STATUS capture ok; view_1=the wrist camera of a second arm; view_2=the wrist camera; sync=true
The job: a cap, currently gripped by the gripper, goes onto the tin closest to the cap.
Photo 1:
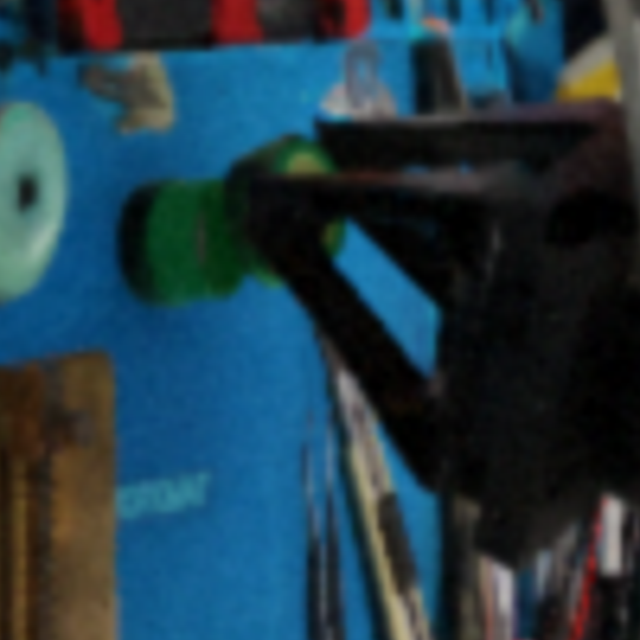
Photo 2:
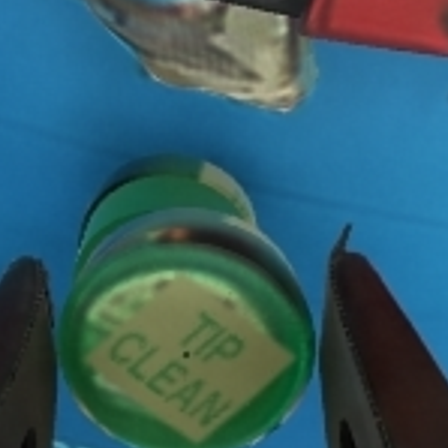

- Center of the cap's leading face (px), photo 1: [261, 221]
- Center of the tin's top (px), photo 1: [222, 237]
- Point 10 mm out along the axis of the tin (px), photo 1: [255, 234]
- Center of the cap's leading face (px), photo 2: [188, 314]
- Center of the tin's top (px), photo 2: [164, 291]
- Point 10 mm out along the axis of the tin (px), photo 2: [160, 325]
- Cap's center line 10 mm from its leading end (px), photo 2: [187, 336]
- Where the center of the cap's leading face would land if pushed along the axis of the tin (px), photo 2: [190, 280]
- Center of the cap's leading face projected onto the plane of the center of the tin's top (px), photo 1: [228, 224]
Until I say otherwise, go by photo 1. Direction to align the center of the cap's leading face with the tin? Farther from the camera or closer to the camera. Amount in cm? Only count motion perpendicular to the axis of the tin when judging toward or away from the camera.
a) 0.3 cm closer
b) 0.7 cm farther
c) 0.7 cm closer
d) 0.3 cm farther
a
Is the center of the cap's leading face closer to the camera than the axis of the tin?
No
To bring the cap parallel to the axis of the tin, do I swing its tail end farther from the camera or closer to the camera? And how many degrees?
3.1° farther
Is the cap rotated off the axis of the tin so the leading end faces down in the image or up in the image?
Down
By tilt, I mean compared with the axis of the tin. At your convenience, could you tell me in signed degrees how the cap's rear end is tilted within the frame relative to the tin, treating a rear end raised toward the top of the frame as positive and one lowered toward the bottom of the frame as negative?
+13.6°
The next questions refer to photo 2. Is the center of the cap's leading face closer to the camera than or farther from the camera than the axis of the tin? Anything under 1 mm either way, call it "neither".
Closer
